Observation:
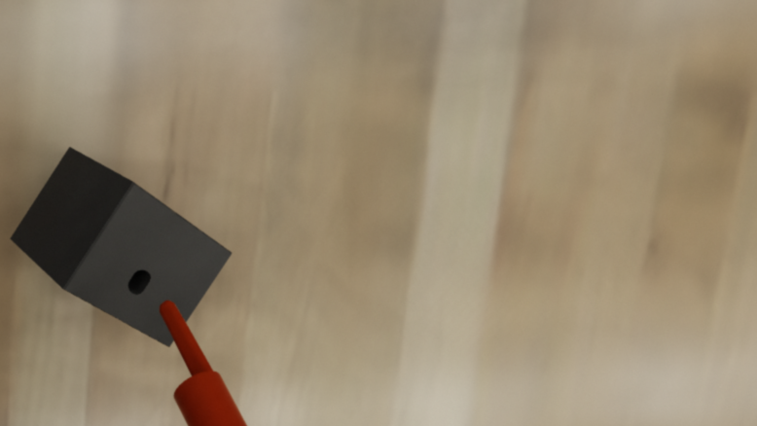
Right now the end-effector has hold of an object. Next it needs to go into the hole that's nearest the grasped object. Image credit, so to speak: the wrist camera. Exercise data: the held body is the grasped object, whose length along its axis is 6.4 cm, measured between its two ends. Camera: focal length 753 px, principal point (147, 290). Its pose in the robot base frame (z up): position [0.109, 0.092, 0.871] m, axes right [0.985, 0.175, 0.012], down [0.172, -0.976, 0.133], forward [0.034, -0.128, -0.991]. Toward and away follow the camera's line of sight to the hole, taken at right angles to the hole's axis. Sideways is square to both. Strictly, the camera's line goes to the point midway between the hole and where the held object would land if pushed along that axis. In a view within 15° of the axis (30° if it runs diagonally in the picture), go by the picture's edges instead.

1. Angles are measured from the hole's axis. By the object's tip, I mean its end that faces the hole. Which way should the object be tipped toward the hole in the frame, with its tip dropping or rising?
dropping
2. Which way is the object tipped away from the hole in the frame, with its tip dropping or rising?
rising
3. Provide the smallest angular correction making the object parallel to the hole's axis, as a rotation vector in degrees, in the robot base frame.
[-21, -4, 12]
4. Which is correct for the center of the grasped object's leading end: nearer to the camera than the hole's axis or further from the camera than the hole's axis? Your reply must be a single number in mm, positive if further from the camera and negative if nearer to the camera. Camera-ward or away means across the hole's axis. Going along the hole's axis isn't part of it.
-7.6
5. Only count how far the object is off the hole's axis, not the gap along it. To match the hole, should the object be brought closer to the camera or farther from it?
Farther
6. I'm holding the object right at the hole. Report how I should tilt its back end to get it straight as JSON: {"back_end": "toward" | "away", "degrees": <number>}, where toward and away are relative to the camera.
{"back_end": "toward", "degrees": 15}
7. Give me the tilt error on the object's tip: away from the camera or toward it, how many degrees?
Toward the camera, 15°
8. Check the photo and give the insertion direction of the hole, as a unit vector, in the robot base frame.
[-0.51, 0.18, -0.84]
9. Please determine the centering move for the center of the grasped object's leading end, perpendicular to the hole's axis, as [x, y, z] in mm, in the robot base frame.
[5.6, -3.1, -4.0]
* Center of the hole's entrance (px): (139, 281)
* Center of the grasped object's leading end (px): (164, 303)
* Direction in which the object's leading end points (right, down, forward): [-0.38, -0.72, 0.58]
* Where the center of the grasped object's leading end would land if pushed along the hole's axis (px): (117, 266)
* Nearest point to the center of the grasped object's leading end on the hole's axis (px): (187, 319)
